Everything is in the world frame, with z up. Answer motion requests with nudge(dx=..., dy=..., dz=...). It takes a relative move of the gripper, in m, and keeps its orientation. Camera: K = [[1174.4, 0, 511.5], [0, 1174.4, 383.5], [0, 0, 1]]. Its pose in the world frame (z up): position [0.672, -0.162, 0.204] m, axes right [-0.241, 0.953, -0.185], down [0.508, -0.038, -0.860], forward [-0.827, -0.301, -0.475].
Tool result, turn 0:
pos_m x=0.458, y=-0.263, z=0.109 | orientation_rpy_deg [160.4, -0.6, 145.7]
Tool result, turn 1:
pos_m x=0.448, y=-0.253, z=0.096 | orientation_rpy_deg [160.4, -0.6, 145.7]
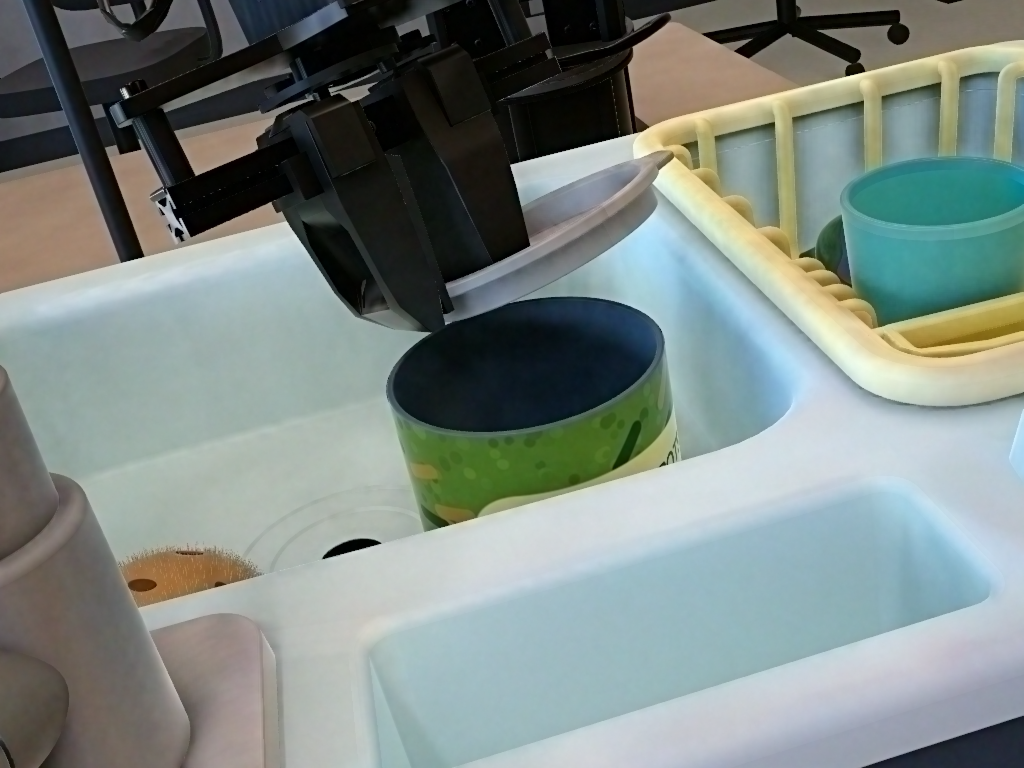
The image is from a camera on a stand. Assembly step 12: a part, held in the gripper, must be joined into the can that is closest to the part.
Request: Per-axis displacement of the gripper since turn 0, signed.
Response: x=-0.010, y=0.010, z=-0.013

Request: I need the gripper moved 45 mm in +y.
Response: nudge(dx=0.000, dy=0.045, dz=0.000)

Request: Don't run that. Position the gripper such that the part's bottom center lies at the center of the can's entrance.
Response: nudge(dx=0.026, dy=-0.001, dz=-0.013)

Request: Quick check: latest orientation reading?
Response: [160.4, -0.6, 145.7]
